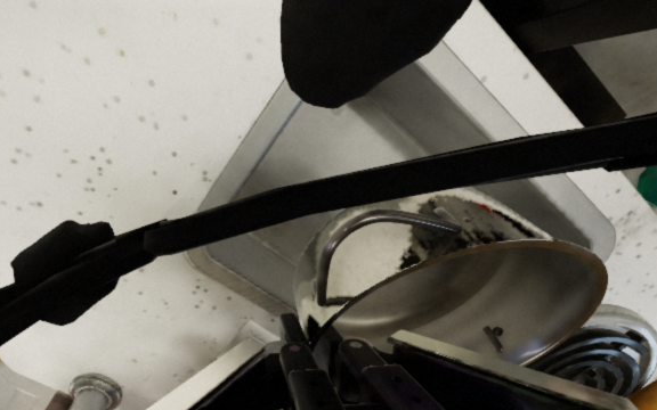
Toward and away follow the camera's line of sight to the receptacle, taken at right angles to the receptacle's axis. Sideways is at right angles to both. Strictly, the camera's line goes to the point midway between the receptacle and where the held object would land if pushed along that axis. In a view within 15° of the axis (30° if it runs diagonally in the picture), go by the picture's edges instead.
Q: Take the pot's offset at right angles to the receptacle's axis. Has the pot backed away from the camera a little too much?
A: No
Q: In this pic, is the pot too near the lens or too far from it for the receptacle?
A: Too near
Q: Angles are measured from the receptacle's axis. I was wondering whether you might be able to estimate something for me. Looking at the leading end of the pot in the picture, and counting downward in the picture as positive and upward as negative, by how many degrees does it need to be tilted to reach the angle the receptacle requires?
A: +10°
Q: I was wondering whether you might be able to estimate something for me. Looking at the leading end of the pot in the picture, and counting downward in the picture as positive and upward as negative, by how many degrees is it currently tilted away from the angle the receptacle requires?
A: -10°
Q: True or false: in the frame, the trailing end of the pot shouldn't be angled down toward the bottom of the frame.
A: True
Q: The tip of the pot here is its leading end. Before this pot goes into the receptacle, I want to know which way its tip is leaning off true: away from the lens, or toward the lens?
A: Toward the lens
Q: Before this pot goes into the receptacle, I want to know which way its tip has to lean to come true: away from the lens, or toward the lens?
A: Away from the lens
